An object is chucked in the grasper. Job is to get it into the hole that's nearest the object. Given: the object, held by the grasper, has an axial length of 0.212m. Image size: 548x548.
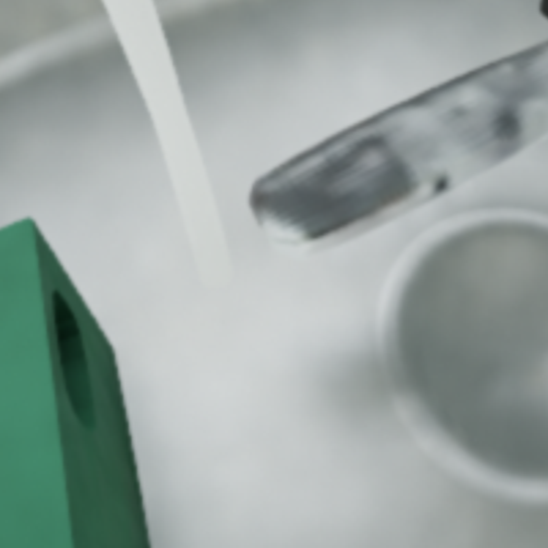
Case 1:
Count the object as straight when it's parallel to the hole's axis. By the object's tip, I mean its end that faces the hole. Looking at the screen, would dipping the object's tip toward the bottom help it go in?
No
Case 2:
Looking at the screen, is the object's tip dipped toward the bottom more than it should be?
Yes
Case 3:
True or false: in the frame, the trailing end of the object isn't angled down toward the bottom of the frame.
True
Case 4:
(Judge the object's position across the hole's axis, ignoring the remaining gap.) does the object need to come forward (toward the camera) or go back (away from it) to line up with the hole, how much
forward, 7.6 mm
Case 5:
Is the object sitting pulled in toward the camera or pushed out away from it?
Pushed out away from the camera, 7.6 mm.
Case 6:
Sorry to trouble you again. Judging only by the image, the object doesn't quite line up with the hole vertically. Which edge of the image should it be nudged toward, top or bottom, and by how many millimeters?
Bottom, 9.0 mm
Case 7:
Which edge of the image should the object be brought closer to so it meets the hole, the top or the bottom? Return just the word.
bottom
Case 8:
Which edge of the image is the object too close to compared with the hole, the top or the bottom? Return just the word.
top
